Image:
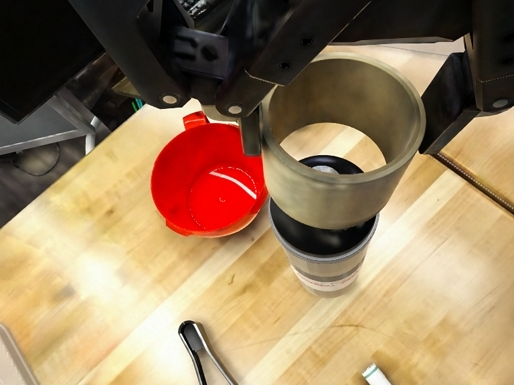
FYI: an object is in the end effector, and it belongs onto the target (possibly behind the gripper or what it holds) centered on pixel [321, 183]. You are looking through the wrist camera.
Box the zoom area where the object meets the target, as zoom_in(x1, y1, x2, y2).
zoom_in(220, 70, 430, 280)
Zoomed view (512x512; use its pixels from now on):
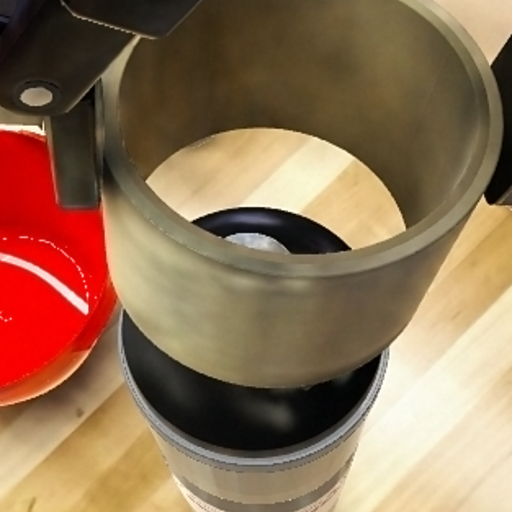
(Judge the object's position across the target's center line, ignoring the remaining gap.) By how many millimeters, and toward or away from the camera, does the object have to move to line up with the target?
3.4 mm away from the camera.
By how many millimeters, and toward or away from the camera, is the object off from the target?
3.4 mm toward the camera.
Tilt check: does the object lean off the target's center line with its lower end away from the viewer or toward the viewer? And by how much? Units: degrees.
6° toward
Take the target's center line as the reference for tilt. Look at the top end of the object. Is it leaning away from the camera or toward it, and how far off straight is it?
Away from the camera, 6 degrees
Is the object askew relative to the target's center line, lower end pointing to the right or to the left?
Left
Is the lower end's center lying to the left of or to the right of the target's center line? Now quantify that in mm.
4.0 mm right
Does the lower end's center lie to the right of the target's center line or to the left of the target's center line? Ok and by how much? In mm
4.0 mm right
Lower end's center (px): [264, 241]
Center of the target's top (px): [247, 276]
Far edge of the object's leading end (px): [258, 113]
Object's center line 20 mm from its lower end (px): [275, 187]
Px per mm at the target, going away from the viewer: 4.0
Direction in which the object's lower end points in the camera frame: [0.07, 0.44, 0.89]
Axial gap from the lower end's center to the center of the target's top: 27.2 mm
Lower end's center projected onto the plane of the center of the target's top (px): [265, 290]
